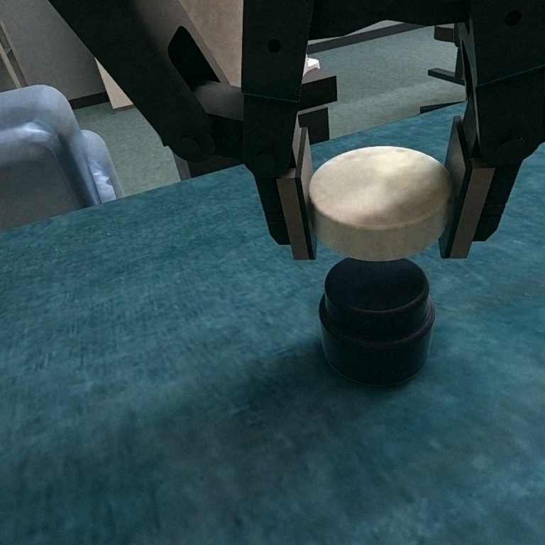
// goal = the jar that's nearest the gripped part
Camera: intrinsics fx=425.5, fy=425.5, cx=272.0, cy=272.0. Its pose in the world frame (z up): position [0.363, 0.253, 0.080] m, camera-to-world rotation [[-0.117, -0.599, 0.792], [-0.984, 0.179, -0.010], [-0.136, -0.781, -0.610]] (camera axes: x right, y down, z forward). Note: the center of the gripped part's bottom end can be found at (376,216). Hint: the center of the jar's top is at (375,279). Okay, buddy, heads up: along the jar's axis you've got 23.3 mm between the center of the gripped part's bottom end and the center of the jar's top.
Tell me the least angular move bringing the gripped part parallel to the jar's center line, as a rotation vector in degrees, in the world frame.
[2, 7, 0]
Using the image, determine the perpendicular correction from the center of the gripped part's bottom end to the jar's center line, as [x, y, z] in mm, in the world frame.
[-1.8, 0.7, 0.0]
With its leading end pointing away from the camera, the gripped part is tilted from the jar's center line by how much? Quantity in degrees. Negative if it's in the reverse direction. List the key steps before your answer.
Leading end at (376,216)
10 mm back along its center line: (377,189)
If it were straight, that would be at (377,186)
The difference has a component of 2.2 px toward the camera
At about 1.63 px/mm, that's 2.2 / 1.63 = 1.3 mm
Its top leans asin(1.3 / 10) = 7° that way, so its leading end points away from the camera
=> +7
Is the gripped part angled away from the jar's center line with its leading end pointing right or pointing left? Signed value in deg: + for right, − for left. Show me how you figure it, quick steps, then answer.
Leading end at (376,216)
10 mm back along its center line: (377,189)
If it were straight, that would be at (377,186)
The difference has a component of 0.2 px right
At about 3.55 px/mm, that's 0.2 / 3.55 = 0.1 mm
Its top leans asin(0.1 / 10) = 1° that way, so its leading end points left
=> -1
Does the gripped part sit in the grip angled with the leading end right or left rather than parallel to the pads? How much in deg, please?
0 deg
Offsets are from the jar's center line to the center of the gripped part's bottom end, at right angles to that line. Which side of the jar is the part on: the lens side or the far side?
the far side
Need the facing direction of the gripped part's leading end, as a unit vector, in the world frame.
[0.13, -0.04, -0.99]
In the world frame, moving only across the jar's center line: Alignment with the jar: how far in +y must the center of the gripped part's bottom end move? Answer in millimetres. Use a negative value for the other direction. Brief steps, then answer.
Move right ≈ -0.1 mm, along [-0.31, -0.95, 0.00]
Move away from the camera ≈ -2.0 mm, along [0.95, -0.31, 0.00]
y: -0.1 × -0.95 + -2.0 × -0.31 = 0.7 mm
=> +0.7
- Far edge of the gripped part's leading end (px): (377,178)
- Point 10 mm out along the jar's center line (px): (376,255)
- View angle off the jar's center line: 50 deg
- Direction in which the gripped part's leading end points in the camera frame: [0.15, 0.69, 0.71]
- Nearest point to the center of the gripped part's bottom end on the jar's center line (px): (376,219)
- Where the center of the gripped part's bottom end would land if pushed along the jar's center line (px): (375,275)
